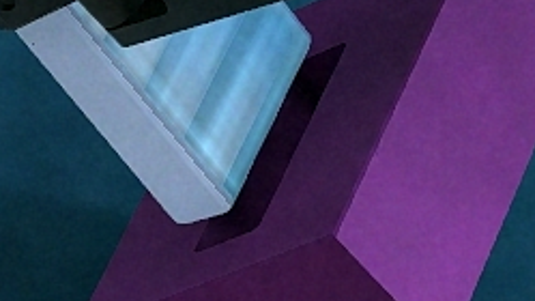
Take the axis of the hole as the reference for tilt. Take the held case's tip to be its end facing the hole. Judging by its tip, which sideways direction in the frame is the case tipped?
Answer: Left
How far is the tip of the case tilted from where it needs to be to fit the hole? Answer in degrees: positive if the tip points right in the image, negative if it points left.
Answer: -4.5°
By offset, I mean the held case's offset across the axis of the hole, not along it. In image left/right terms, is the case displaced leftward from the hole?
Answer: Yes
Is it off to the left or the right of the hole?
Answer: left
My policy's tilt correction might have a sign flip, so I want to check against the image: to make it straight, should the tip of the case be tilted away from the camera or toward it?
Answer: The tip should be tilted toward the camera.
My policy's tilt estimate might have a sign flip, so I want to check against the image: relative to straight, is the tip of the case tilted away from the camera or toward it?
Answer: The tip is tilted away from the camera.
